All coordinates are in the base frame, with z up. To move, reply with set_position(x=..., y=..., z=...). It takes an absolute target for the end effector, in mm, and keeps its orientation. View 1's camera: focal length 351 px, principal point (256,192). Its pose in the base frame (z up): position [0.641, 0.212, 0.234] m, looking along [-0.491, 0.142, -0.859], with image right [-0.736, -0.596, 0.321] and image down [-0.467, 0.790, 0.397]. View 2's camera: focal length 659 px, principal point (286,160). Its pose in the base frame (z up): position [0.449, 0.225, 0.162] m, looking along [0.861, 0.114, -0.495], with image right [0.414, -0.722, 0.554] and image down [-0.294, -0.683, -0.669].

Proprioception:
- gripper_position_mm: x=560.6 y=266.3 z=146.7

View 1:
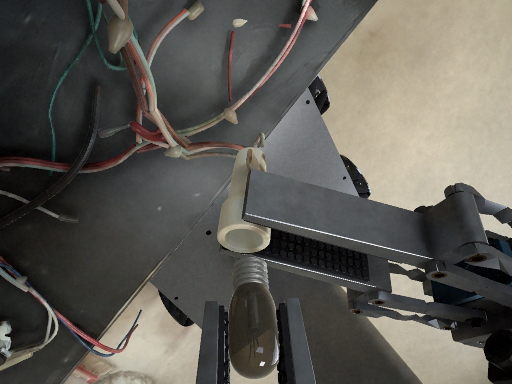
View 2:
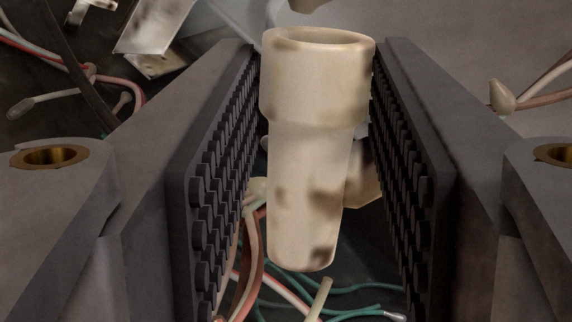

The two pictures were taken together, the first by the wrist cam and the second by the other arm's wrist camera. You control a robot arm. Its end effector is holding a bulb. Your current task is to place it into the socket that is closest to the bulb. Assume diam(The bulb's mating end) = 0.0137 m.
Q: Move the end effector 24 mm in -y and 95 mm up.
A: set_position(x=560.6, y=242.3, z=241.7)
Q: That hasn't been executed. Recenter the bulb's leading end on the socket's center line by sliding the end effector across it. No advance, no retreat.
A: set_position(x=565.9, y=264.7, z=147.7)
